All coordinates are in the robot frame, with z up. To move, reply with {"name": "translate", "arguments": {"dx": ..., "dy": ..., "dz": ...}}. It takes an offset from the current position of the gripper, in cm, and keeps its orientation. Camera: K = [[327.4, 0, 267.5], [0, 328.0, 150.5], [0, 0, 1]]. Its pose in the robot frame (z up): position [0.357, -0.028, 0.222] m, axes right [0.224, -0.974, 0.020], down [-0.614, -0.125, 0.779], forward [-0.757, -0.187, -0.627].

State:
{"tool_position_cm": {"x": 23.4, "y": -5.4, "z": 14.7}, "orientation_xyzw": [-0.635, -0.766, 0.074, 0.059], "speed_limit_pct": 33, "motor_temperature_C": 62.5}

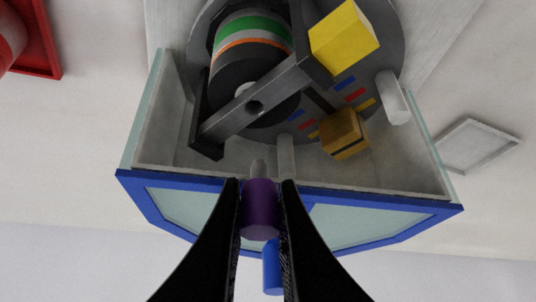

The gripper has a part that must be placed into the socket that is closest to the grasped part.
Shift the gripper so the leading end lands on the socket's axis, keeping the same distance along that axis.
{"name": "translate", "arguments": {"dx": 0.2, "dy": 0.3, "dz": 0.0}}
